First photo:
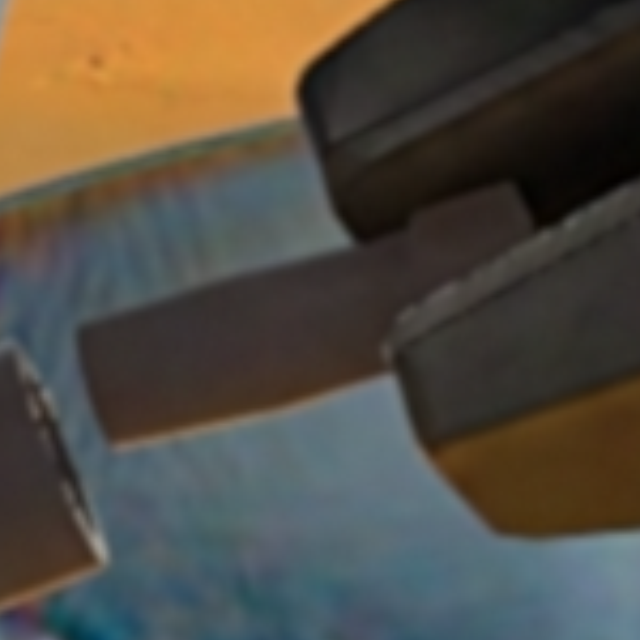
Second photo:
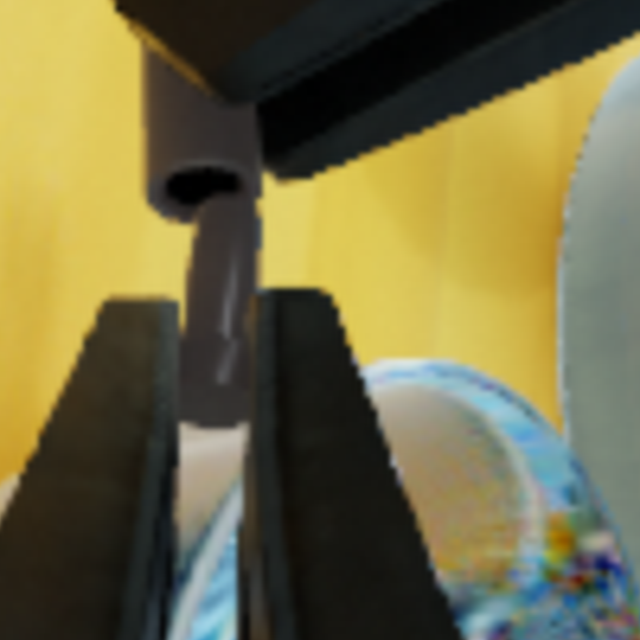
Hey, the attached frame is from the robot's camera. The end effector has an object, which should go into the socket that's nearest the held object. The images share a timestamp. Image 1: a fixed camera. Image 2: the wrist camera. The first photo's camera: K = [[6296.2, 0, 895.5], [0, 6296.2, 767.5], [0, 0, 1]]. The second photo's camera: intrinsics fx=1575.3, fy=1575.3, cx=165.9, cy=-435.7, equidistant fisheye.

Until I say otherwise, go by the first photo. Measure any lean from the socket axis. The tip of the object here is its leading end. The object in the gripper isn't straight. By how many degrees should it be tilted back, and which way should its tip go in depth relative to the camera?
3°, tip toward the camera
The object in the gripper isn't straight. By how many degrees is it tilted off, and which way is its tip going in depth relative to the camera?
3°, tip away from the camera
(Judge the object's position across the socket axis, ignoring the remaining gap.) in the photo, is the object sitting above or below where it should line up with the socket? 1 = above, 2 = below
1
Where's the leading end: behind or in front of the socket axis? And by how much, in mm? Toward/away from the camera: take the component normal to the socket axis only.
0.6 mm behind
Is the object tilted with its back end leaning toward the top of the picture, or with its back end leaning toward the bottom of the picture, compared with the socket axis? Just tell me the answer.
Down
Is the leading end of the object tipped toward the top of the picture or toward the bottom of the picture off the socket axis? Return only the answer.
Up
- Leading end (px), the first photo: x=94, y=387
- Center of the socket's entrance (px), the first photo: x=58, y=452
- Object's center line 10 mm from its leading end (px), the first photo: x=370, y=309
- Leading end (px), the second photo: x=229, y=213
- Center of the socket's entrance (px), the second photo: x=203, y=192
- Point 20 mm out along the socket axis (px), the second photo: x=210, y=438
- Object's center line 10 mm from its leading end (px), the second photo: x=218, y=330
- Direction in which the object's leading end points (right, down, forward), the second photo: [0.10, -0.49, 0.87]
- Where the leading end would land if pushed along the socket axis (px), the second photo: x=228, y=192
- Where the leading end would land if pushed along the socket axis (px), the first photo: x=42, y=407
